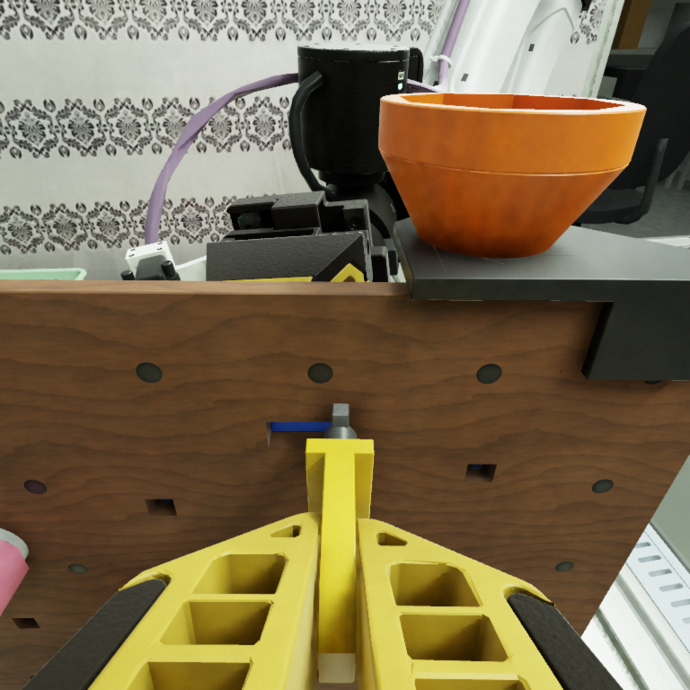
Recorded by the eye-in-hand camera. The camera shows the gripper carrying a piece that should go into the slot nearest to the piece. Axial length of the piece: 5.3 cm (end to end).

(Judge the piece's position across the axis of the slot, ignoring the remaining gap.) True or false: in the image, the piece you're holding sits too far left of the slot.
False
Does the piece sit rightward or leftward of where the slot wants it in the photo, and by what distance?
Rightward, 9.6 mm
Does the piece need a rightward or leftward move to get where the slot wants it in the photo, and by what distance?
Leftward, 9.6 mm
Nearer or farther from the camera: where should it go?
farther
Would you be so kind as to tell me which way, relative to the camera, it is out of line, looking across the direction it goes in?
Toward the camera
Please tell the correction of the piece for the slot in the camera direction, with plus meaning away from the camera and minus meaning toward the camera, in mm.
+5.5 mm
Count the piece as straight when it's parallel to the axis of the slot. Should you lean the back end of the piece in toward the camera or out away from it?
toward
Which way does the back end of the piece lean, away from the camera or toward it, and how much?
Away from the camera, 3.1 degrees.
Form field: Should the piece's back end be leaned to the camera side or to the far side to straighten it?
The back end should be leaned 3.1° to the camera side.
